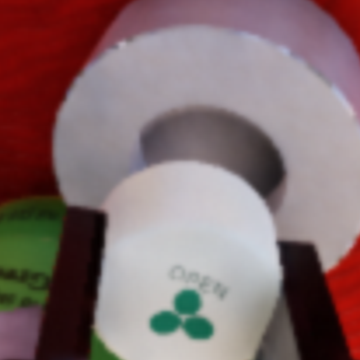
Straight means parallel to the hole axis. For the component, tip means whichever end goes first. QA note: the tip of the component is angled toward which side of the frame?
Left

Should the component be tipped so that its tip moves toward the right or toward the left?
Its tip should move toward the right.

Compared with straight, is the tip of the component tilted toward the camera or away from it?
The tip is tilted 5° away from the camera.

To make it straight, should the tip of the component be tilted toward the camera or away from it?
The tip should be tilted 5° toward the camera.

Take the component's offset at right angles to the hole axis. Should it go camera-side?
No.

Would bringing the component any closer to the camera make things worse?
Yes
